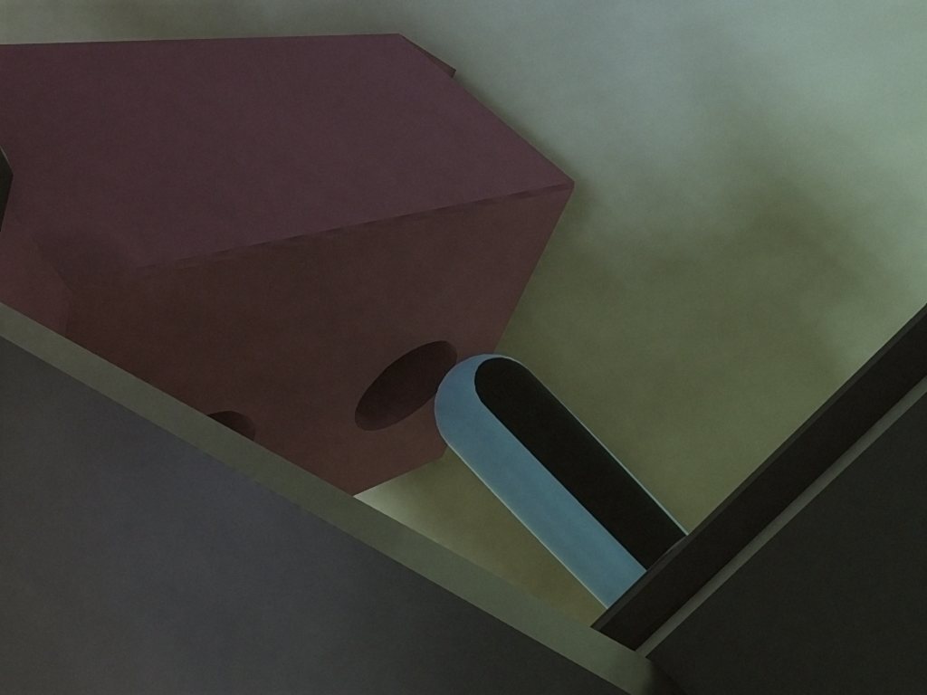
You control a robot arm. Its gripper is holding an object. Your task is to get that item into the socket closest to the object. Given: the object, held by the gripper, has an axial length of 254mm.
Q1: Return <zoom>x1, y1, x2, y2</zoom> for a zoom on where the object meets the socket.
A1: <zoom>180, 80, 700, 600</zoom>
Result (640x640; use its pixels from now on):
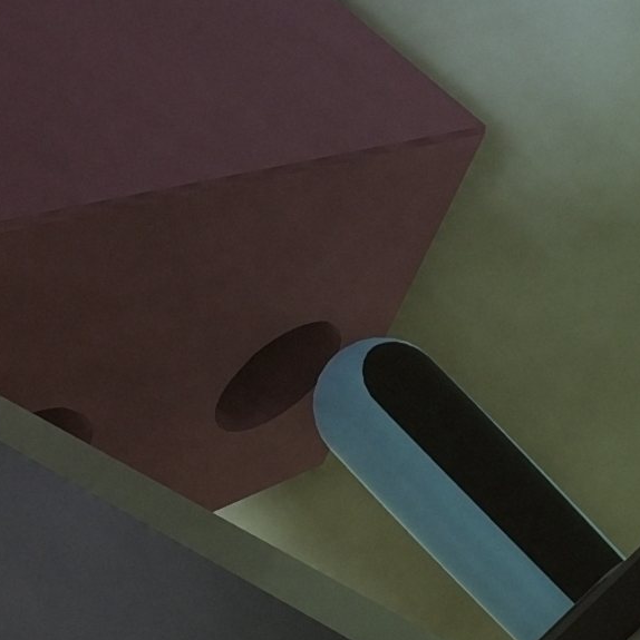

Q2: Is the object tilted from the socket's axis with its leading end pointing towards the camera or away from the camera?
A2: towards

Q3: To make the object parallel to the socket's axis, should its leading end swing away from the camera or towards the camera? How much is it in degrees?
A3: away, 8°

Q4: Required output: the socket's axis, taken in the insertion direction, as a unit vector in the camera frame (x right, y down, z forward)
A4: [-0.63, -0.65, 0.43]

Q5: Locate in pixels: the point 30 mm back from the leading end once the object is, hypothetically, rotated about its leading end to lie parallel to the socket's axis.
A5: (535, 563)

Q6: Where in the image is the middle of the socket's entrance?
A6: (279, 377)

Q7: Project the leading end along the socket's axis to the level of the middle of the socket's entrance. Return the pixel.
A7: (304, 322)

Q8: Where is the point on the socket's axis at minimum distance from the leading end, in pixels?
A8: (311, 411)

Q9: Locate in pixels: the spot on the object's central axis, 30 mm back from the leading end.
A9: (537, 569)

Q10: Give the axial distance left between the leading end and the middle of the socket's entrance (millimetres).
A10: 5.7 mm

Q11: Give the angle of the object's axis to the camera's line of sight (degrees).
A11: 74°

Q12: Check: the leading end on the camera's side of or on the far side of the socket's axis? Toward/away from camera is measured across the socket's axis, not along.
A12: camera's side

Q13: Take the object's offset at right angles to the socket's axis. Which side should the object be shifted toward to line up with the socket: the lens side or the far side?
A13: the far side

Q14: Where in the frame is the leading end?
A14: (337, 357)

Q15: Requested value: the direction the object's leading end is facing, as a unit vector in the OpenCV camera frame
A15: [-0.66, -0.69, 0.29]

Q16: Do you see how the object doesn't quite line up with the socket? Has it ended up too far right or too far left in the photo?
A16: It's ended up too far right.

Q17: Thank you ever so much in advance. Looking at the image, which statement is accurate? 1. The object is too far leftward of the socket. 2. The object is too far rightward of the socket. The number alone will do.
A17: 2
